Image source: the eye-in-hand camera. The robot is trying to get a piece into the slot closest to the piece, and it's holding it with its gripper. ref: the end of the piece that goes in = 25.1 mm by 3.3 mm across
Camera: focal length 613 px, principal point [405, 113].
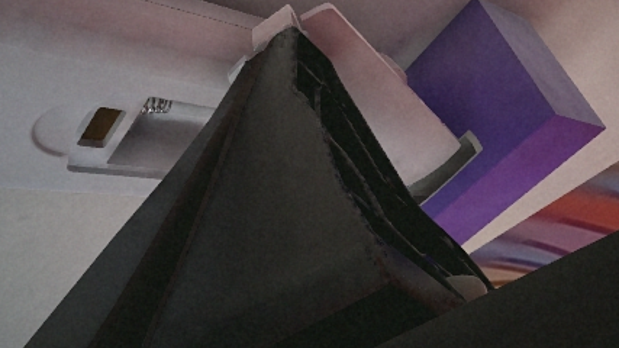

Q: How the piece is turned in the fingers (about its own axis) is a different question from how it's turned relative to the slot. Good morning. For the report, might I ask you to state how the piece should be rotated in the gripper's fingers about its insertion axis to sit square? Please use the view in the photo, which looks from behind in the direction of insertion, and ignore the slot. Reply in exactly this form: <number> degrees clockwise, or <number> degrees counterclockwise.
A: 3 degrees clockwise
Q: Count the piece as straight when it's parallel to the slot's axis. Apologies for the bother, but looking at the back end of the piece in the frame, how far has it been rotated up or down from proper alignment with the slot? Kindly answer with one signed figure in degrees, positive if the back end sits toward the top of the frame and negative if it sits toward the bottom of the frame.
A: +21°
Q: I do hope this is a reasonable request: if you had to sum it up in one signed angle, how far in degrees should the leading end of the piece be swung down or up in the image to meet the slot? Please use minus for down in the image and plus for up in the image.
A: +21°
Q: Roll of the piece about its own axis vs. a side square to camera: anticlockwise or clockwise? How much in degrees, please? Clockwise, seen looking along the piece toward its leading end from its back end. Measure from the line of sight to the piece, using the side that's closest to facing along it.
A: 21° clockwise
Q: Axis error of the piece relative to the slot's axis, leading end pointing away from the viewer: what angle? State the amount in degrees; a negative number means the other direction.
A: 9
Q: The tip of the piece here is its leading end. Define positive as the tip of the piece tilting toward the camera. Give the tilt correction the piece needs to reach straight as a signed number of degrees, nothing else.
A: 9
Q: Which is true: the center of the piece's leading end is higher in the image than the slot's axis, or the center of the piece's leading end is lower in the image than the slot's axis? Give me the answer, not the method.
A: higher
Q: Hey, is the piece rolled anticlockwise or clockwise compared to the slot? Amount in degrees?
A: 1° anticlockwise
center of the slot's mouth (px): [436, 175]
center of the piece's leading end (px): [424, 172]
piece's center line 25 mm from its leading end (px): [375, 128]
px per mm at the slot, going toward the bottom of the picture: 3.7
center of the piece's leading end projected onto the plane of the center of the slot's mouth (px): [437, 173]
